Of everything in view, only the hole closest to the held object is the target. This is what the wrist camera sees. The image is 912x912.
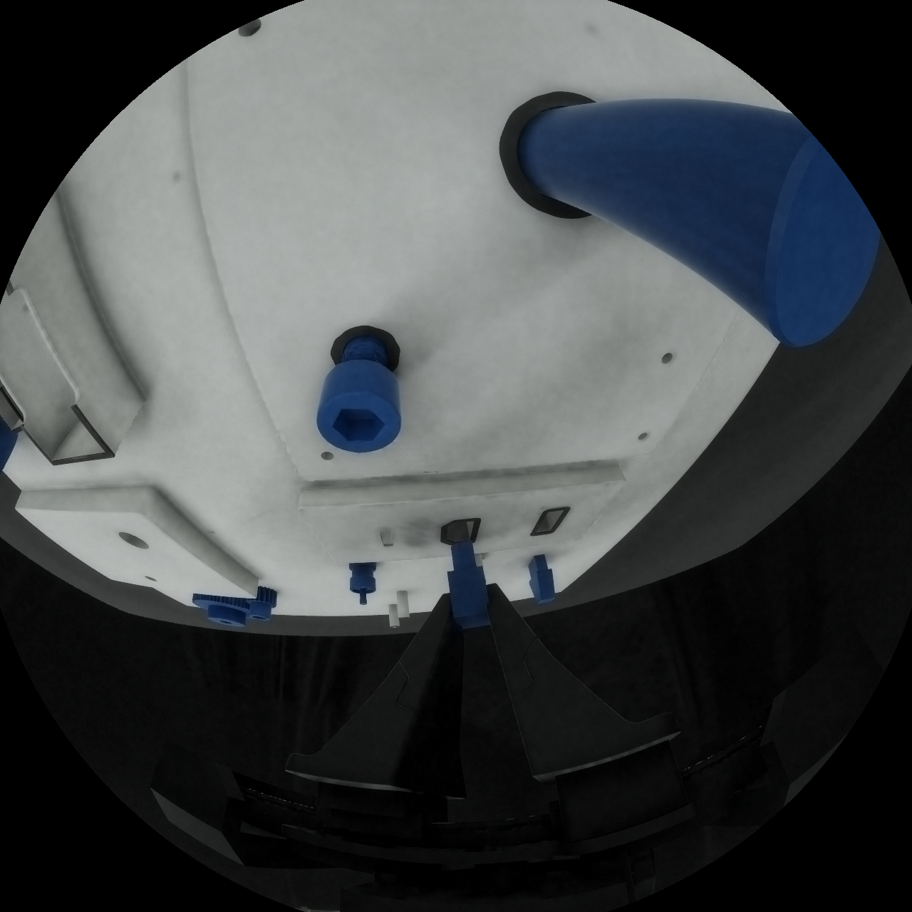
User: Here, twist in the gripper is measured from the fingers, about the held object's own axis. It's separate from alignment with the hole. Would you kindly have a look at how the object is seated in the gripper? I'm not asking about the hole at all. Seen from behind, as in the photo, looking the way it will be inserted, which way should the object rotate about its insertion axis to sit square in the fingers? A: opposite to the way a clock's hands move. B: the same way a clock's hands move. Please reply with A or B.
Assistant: A
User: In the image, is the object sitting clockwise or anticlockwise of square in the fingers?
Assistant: clockwise
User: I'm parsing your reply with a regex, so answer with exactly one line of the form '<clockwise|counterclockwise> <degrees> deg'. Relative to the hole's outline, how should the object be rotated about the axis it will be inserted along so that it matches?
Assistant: clockwise 8 deg
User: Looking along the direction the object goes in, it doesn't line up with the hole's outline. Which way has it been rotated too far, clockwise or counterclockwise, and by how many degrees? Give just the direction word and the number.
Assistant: counterclockwise 8
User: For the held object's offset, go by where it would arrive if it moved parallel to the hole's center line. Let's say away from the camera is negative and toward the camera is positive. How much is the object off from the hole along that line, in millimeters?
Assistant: -1.7 mm
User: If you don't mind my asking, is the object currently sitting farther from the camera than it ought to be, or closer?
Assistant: farther
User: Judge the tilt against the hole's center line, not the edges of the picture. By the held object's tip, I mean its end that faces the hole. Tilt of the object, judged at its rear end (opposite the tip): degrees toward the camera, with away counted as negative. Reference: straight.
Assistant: 3°
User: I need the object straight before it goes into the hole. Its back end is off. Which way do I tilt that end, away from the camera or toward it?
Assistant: Away from the camera.
